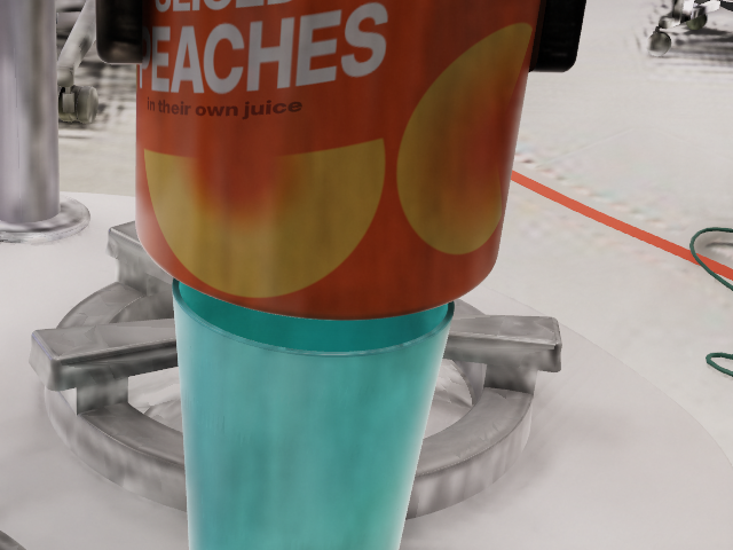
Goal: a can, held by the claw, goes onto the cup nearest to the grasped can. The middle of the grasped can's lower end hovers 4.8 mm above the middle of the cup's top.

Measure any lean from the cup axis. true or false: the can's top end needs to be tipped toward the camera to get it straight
false

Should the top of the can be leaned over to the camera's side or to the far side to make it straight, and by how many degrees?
To the far side, 3.9 degrees.
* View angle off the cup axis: 65.3°

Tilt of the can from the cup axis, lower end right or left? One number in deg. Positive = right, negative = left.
-0.1

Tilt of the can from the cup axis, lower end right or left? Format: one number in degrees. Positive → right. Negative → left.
-0.1
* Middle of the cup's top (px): x=314, y=287
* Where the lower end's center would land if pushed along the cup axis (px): x=316, y=257

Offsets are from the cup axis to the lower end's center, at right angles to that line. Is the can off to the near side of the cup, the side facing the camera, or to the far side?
far

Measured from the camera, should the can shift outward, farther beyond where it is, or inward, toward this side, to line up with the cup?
Inward
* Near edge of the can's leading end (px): x=310, y=323
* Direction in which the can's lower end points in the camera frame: [-0.10, 0.88, 0.47]
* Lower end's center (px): x=318, y=232
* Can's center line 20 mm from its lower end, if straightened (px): x=327, y=126
